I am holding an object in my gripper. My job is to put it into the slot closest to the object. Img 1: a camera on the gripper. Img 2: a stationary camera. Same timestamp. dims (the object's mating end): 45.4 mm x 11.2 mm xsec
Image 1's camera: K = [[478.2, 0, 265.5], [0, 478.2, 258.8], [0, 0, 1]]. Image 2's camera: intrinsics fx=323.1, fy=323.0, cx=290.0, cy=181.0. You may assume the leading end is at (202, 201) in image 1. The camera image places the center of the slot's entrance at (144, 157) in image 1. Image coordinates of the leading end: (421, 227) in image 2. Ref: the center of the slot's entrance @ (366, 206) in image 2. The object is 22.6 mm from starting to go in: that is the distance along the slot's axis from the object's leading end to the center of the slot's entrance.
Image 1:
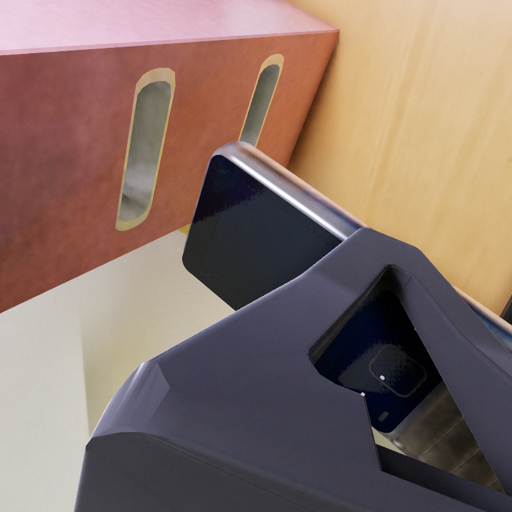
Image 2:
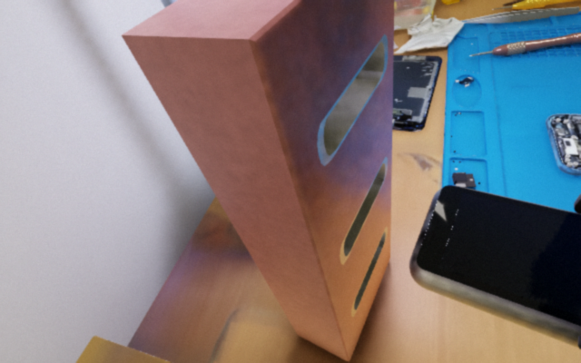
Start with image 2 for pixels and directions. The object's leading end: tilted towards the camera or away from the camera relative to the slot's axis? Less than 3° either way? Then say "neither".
neither
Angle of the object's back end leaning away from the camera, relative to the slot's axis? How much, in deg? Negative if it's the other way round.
-1
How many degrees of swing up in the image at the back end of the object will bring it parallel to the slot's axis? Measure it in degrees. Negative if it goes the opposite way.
0
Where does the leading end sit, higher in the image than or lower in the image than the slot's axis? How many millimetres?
lower, 1.9 mm
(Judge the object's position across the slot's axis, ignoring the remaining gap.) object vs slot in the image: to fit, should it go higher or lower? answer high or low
high
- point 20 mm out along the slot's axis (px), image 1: (193, 194)
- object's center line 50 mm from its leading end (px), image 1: (344, 311)
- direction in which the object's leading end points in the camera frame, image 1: [-0.76, -0.59, 0.29]
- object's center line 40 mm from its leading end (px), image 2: (549, 265)
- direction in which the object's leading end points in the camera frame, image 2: [-0.84, -0.24, 0.49]
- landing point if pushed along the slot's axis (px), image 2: (365, 211)
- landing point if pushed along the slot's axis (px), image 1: (146, 160)
